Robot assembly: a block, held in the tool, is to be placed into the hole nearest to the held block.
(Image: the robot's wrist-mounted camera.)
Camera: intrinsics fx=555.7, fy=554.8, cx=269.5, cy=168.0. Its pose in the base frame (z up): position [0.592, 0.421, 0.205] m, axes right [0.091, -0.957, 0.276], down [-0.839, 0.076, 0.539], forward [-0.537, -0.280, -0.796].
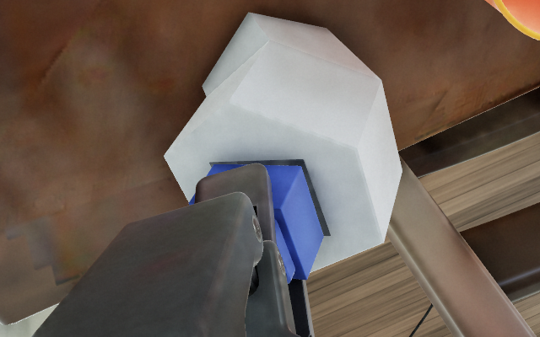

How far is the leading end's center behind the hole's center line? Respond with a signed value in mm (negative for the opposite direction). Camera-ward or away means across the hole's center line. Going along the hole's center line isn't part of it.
-2
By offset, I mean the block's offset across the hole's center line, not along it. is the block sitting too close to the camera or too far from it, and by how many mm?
too close to the camera, 2 mm
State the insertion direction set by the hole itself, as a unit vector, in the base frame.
[0.21, -0.56, -0.80]
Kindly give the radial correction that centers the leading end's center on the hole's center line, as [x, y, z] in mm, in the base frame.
[-1.6, 0.1, -0.5]
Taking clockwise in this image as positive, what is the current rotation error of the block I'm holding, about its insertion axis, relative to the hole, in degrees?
+2°
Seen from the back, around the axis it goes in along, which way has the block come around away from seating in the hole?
Clockwise
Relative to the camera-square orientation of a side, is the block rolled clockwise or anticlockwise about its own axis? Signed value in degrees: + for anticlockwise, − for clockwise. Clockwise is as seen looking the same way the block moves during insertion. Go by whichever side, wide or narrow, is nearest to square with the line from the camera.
+36
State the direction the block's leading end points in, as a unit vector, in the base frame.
[0.22, -0.58, -0.79]
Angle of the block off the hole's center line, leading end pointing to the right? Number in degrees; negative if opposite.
+1
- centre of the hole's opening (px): [270, 199]
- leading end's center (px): [269, 200]
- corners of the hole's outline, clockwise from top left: [208, 162], [303, 159], [331, 236], [243, 233]
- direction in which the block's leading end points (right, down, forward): [0.36, -0.65, 0.67]
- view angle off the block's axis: 51°
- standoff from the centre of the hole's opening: 2 mm
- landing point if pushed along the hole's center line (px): [271, 196]
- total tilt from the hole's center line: 2°
